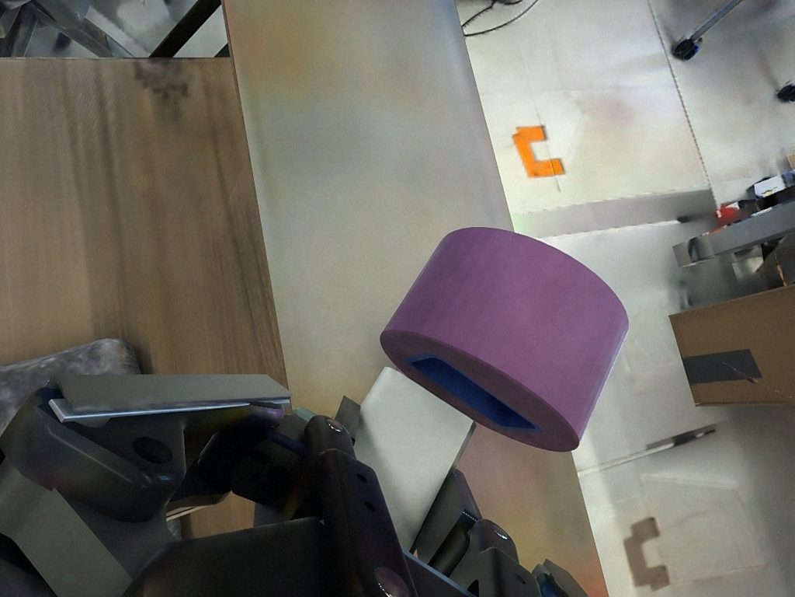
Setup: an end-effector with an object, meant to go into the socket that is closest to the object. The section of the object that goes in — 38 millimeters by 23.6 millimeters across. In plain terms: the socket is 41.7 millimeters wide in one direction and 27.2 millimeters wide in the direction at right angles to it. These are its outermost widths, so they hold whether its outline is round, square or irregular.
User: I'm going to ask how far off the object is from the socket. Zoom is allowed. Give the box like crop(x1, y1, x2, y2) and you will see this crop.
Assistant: crop(250, 260, 560, 570)
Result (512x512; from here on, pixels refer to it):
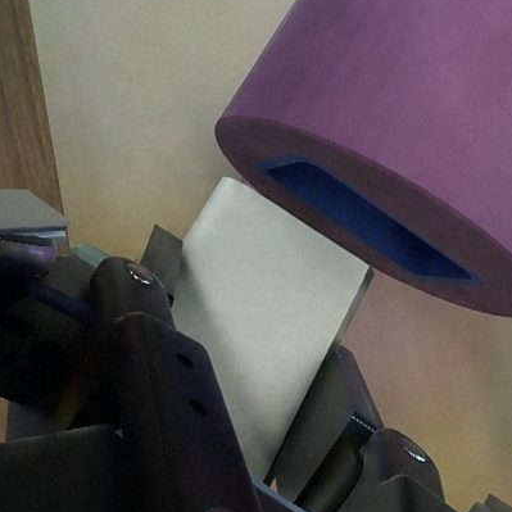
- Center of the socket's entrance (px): [365, 222]
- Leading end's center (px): [291, 229]
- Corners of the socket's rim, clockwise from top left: [262, 170], [308, 159], [481, 280], [412, 274]
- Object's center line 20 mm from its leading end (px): [245, 310]
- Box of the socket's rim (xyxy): [262, 159, 481, 280]
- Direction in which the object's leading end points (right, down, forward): [0.50, -0.78, 0.38]
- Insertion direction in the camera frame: [0.51, -0.79, 0.33]
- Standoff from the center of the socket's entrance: 6.4 mm
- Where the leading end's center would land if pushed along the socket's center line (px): [305, 204]

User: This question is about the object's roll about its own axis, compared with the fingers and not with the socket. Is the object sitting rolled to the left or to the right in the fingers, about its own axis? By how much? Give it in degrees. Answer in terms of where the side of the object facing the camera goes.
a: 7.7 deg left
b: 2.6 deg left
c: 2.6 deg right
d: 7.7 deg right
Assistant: a

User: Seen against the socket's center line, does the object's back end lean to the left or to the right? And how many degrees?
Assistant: 0.5 deg right

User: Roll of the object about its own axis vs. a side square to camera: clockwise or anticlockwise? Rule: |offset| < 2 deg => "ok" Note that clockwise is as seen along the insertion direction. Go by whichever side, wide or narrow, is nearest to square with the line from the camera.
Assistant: Clockwise

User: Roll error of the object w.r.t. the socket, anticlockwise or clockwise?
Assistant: Anticlockwise

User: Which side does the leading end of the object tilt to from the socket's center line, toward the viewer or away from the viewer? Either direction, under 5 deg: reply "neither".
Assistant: neither

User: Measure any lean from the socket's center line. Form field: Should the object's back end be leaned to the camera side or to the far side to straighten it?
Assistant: The back end should be leaned 2.9° to the far side.

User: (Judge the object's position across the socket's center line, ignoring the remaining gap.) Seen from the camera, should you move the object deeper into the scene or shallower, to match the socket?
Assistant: Shallower

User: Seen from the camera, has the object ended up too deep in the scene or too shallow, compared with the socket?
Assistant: Too deep
